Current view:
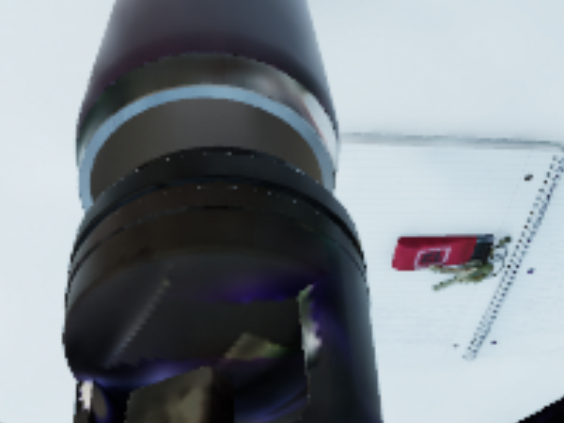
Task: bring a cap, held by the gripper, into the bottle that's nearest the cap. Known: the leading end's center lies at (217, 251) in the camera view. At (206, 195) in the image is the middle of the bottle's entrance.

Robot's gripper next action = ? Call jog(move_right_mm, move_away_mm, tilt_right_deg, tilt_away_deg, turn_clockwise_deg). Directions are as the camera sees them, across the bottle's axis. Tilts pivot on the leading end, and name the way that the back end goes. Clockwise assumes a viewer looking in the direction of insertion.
jog(-3.4, -0.4, 0, 3, 0)
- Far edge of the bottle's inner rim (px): (206, 273)
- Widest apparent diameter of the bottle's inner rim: 233 px
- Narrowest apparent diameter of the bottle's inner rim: 176 px
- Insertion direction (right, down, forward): [-0.03, -0.67, 0.75]
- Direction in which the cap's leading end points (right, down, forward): [-0.03, -0.62, 0.78]
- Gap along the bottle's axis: 22.6 mm
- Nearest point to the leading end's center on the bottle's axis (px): (205, 250)
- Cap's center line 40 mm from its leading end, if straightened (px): (218, 375)
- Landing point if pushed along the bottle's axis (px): (217, 196)
